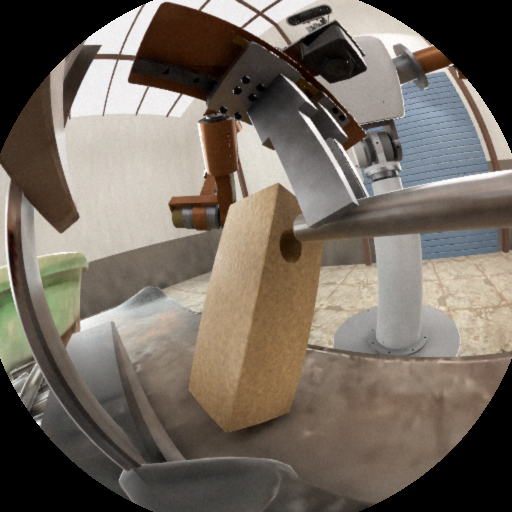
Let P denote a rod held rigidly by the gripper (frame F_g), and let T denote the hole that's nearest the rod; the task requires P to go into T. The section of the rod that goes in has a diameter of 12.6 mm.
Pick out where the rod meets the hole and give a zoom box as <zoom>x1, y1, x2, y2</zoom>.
<zoom>220, 80, 460, 320</zoom>
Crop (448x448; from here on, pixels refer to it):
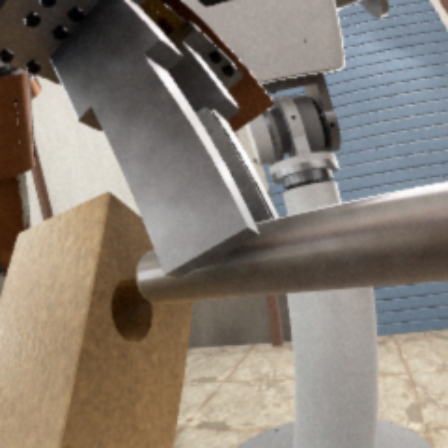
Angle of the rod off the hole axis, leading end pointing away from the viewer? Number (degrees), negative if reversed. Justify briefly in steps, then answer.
If it were straight, the rod would be seen about 55° from end-on
It's seen about 54° from end-on
Its tail end leans 55 - 54 = 1° toward the viewer, so its leading end points away from the viewer
=> 1
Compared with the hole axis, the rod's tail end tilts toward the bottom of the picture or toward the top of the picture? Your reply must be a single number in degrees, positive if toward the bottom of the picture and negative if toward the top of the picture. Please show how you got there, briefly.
Leading end at [148, 279]
50 mm back along its center line: [402, 238]
If it were straight, that would be at [401, 238]
The difference has a component of 0.2 px toward the bottom of the picture
At about 6.79 px/mm, that's 0.2 / 6.79 = 0.0 mm
Its tail end leans asin(0.0 / 50) = 0° that way
=> 0
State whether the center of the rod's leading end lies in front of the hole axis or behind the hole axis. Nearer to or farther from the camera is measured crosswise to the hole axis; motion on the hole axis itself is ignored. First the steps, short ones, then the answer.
Leading end at [148, 279], hole at [133, 310]
Gap along the axis ≈ 8.3 mm
Pushed straight in, it lands at [119, 285]
Its miss has a component of 9.8 px toward the viewer
Scale that way ≈ 2.76 px/mm
Offset = 9.8 / 2.76 = 3.6 mm
=> In front
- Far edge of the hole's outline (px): [152, 306]
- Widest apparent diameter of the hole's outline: 65 px
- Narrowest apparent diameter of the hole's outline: 40 px
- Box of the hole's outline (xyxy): [111, 277, 152, 343]
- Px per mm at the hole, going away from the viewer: 2.7
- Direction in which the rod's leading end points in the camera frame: [-0.64, 0.06, 0.77]
